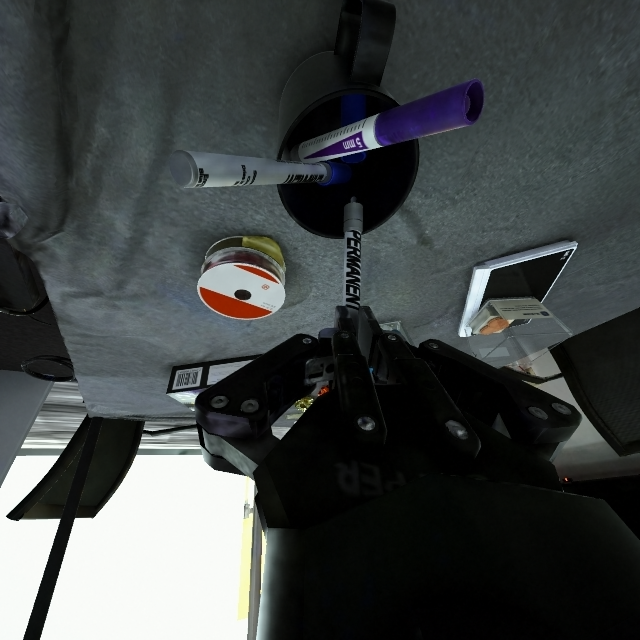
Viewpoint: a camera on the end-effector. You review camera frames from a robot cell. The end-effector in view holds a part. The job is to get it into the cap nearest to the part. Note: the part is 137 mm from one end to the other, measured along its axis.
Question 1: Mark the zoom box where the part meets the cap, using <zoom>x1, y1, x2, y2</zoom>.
<zoom>260, 130, 410, 280</zoom>
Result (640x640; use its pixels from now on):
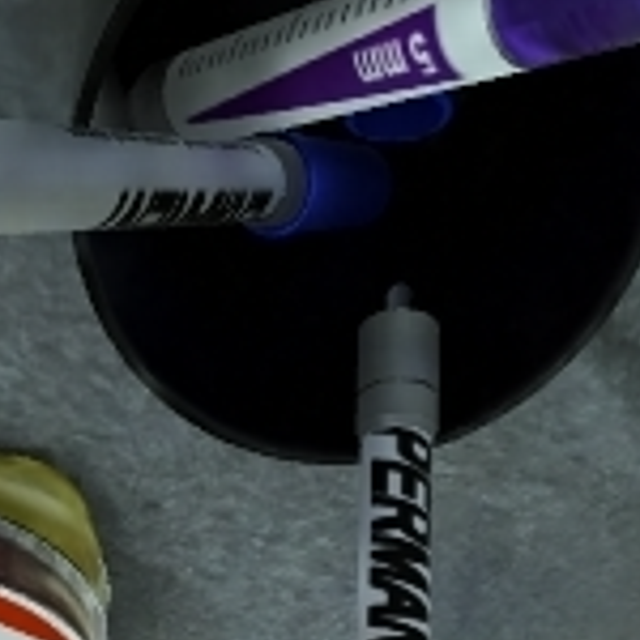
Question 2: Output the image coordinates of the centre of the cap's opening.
(397, 116)
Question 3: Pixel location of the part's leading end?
(399, 285)
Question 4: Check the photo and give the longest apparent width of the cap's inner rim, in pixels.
93
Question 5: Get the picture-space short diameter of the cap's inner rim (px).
47
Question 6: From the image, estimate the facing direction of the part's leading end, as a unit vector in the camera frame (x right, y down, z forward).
[0.03, -0.99, 0.11]
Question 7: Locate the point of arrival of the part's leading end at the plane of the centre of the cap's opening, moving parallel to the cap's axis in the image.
(400, 132)
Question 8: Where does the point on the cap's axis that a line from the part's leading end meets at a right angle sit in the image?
(397, 273)
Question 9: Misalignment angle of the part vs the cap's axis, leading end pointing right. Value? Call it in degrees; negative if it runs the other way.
1
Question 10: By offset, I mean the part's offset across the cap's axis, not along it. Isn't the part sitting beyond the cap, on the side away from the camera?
Yes
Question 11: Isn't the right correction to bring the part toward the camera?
Yes
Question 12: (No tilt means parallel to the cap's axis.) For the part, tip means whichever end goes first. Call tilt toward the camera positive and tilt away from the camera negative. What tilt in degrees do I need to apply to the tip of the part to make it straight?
+12°
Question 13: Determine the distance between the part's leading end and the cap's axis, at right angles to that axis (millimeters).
5.1
